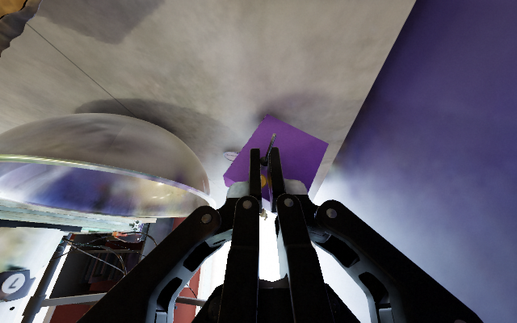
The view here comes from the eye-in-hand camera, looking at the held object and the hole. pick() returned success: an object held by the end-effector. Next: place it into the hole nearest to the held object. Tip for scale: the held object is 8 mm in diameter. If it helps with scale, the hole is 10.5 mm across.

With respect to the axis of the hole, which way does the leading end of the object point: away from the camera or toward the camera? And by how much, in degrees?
2 degrees toward
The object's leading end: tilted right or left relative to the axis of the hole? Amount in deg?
2 degrees left
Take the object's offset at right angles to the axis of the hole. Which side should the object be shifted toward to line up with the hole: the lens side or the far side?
the lens side
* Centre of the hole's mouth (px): (259, 180)
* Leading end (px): (263, 166)
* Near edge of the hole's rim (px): (257, 186)
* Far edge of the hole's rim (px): (260, 175)
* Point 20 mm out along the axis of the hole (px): (262, 171)
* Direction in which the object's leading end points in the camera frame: [-0.13, 0.48, 0.87]
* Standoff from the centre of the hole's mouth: 17.5 mm
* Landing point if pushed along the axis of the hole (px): (260, 175)
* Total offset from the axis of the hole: 5.1 mm
